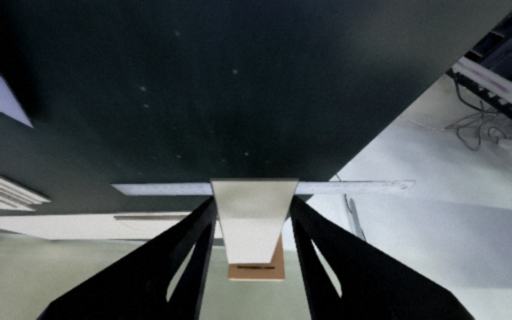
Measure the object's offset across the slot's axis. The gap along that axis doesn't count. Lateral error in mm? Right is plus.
-7.5 mm
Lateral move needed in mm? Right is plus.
7.5 mm
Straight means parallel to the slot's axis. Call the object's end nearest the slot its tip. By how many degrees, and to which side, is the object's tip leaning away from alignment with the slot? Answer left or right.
3 degrees, left
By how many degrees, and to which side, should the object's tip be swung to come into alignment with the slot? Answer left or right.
3 degrees, right
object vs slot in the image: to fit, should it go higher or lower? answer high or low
low
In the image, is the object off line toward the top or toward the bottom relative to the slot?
Toward the top
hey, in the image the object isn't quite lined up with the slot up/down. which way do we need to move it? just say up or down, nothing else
down
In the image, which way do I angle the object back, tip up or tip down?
Tip up
